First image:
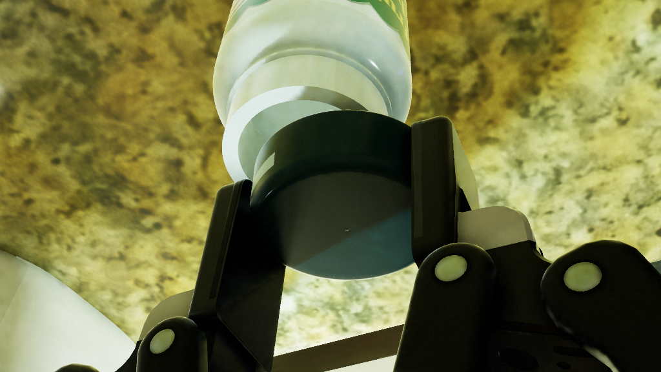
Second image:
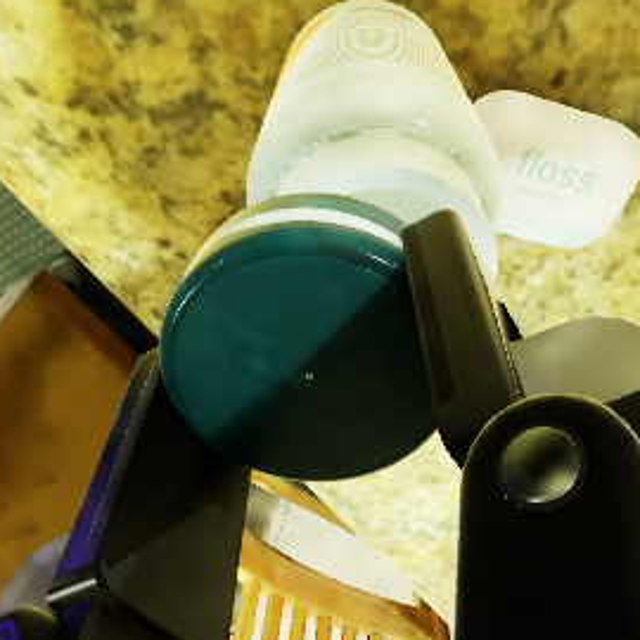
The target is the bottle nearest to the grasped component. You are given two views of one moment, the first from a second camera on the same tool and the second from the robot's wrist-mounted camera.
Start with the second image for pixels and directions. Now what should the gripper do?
Tilt the grasped component's rear end 7° farther from the camera, pivoting on its leading end. Shift the grasped component 9.4 mm right and 2.1 mm closer to the camera. Then push it straight on.
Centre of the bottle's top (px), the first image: (305, 156)
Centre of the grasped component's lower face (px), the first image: (347, 176)
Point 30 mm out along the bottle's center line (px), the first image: (296, 252)
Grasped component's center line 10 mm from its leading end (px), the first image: (347, 212)
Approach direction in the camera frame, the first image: [0.03, -0.66, 0.75]
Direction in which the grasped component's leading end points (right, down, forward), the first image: [0.02, -0.75, 0.66]
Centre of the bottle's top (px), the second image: (379, 274)
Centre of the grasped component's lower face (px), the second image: (318, 315)
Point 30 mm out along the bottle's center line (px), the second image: (388, 423)
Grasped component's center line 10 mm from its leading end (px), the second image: (312, 355)
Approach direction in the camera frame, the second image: [0.00, -0.53, 0.85]
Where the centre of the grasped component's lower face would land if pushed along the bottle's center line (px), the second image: (321, 284)
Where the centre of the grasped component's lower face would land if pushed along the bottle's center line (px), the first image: (347, 154)
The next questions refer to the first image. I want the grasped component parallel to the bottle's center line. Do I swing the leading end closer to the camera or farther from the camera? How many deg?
Farther, 8°
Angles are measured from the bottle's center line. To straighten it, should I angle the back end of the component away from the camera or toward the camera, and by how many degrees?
Toward the camera, 8 degrees
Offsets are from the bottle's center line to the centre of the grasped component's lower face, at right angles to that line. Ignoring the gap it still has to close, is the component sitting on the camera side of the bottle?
Yes
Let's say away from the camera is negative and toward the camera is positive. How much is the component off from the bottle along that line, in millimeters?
+1.5 mm
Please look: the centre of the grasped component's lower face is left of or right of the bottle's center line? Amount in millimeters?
Right, 9.5 mm
